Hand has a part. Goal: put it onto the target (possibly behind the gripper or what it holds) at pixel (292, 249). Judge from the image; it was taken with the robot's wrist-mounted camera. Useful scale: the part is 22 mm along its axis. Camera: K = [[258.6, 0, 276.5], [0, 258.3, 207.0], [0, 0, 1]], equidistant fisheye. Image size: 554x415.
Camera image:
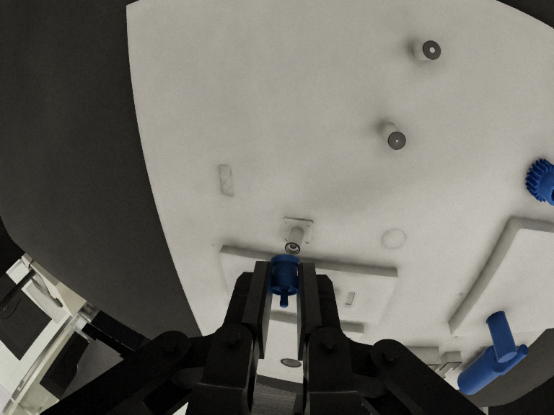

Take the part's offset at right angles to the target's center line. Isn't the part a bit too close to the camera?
Yes
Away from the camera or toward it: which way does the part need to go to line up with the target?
away
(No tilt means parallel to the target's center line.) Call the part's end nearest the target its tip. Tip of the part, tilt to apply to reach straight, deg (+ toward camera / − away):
-16°
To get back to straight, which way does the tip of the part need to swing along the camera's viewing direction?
Away from the camera
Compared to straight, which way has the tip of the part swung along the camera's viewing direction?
Toward the camera
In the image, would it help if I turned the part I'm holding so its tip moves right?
Yes
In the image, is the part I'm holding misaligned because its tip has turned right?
No
